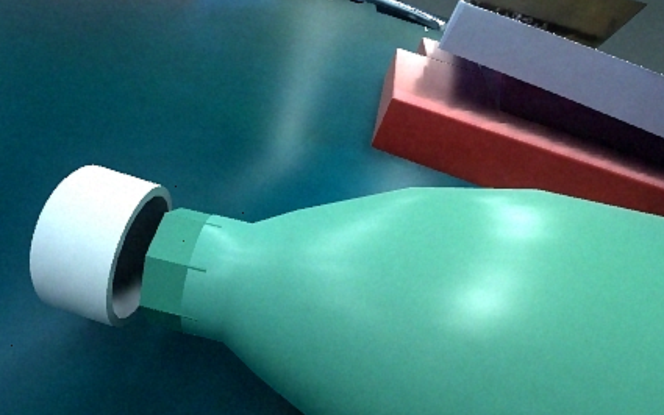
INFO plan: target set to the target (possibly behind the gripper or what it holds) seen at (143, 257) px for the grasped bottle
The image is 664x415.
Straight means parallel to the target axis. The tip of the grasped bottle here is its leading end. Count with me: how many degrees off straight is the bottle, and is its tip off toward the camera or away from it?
3 degrees, away from the camera.
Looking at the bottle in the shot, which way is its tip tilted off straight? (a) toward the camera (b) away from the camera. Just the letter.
b
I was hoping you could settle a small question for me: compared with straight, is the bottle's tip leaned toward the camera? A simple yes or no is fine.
No
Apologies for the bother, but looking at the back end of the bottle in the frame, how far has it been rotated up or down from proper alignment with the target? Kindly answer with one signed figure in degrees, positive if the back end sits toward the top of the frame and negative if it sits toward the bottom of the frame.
+4°
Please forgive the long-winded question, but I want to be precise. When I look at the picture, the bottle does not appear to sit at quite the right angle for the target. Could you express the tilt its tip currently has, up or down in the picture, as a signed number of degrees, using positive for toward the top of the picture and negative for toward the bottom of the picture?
-4°
